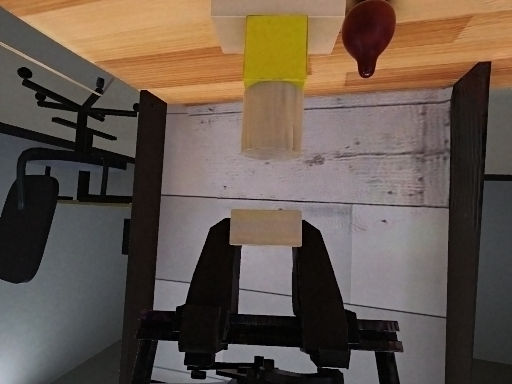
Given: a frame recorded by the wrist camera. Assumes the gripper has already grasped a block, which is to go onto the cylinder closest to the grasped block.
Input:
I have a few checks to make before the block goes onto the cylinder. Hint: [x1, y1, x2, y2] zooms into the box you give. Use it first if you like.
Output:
[180, 100, 350, 270]
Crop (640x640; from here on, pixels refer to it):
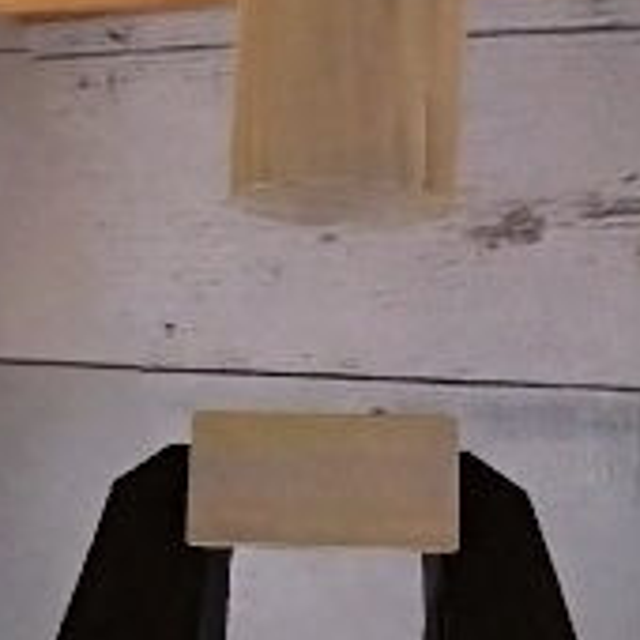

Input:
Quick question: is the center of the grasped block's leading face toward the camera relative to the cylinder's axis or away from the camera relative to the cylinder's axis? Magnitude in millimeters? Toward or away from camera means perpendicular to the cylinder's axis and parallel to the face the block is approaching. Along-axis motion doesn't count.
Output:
Hard to tell from this view: somewhere between 8.0 mm toward and 3.0 mm away. I'd look again from closer, or from another side.

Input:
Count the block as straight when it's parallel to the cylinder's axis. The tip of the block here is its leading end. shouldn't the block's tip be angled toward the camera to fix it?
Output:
yes

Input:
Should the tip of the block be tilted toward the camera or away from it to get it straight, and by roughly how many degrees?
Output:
Toward the camera, 9°

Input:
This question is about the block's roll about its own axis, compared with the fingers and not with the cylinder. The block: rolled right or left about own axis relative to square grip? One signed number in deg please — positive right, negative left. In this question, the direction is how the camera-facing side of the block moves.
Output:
0

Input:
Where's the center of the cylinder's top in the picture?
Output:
(342, 209)

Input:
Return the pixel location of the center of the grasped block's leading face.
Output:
(327, 428)

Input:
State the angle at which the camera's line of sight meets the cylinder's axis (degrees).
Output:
79°

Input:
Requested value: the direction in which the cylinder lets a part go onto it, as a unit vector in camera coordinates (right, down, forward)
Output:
[0.05, -1.00, 0.05]

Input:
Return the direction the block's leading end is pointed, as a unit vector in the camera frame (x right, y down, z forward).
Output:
[0.03, -0.98, 0.20]

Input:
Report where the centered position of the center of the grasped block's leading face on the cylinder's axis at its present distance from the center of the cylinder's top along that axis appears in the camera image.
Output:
(331, 428)
